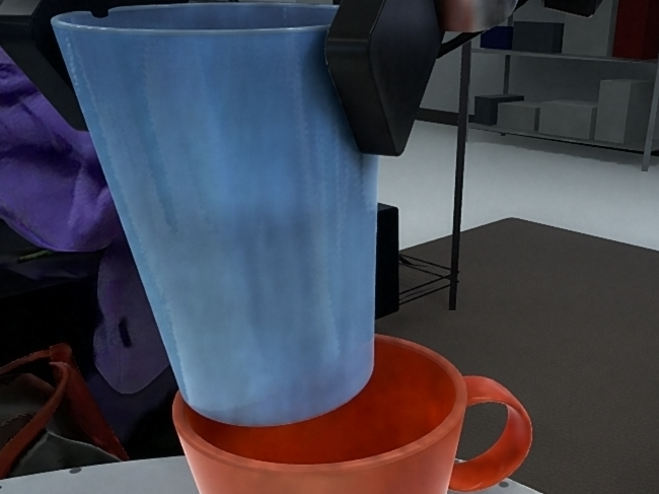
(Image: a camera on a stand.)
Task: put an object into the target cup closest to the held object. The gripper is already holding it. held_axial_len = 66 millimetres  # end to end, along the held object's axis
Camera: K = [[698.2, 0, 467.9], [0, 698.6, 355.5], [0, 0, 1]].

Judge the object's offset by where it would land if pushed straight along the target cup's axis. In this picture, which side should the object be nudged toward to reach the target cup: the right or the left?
It should be nudged toward the right.

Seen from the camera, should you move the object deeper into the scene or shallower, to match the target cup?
Shallower

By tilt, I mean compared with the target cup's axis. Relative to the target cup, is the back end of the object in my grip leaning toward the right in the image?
No

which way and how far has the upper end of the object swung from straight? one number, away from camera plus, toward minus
-4°
